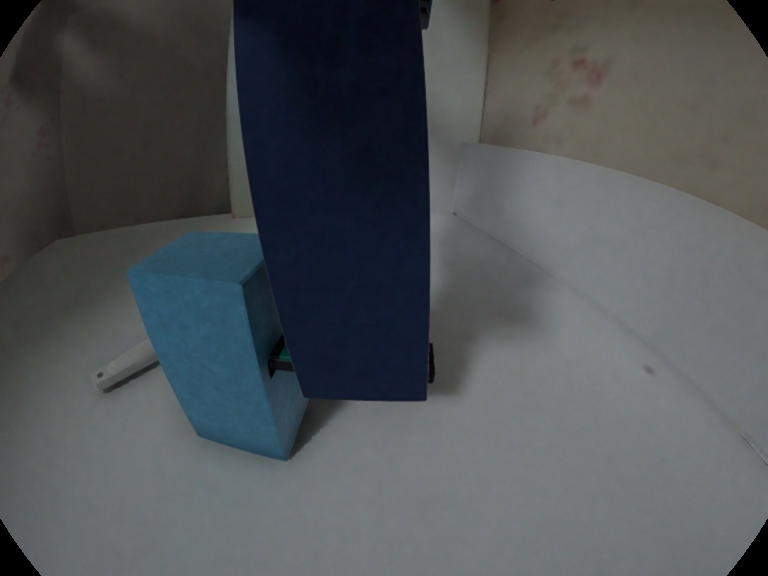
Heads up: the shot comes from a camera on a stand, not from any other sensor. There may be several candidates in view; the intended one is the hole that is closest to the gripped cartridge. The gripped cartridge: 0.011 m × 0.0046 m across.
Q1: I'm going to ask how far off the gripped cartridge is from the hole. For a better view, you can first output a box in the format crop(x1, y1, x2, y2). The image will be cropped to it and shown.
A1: crop(210, 300, 310, 400)
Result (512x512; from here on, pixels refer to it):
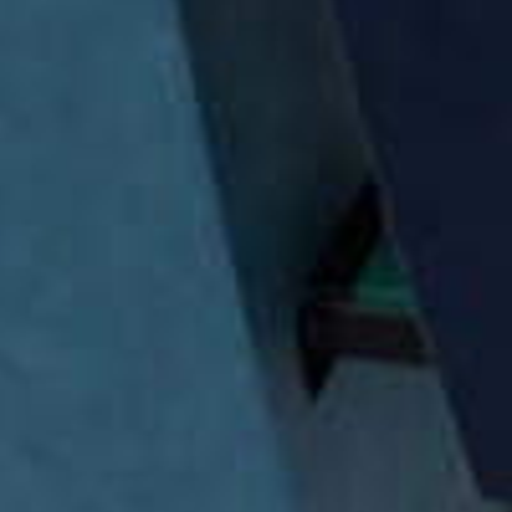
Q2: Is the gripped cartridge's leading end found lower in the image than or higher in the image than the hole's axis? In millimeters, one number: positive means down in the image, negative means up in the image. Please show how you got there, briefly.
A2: Leading end at (343, 254), hole at (345, 285)
Gap along the axis ≈ 0.3 mm
Pushed straight in, it lands at (337, 253)
Its miss has a component of 30.6 px up in the image
Scale that way ≈ 20.17 px/mm
Offset = 30.6 / 20.17 = 1.5 mm
Answer: -1.5
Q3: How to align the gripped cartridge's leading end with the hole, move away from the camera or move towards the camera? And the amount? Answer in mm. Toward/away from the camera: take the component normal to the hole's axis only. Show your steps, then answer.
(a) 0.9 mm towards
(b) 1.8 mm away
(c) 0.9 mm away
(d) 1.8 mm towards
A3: Leading end at (343, 254), hole at (345, 285)
Gap along the axis ≈ 0.3 mm
Pushed straight in, it lands at (337, 253)
Its miss has a component of 12.8 px towards the camera
Scale that way ≈ 7.29 px/mm
Offset = 12.8 / 7.29 = 1.8 mm
Answer: b
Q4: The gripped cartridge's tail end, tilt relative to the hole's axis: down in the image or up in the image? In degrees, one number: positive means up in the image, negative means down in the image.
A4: 2
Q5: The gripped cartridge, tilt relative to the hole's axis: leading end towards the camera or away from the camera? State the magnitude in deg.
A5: away, 1 degree
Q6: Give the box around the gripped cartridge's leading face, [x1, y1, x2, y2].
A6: [297, 164, 384, 354]
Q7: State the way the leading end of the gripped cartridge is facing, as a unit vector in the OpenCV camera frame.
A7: [-1.00, -0.06, 0.06]
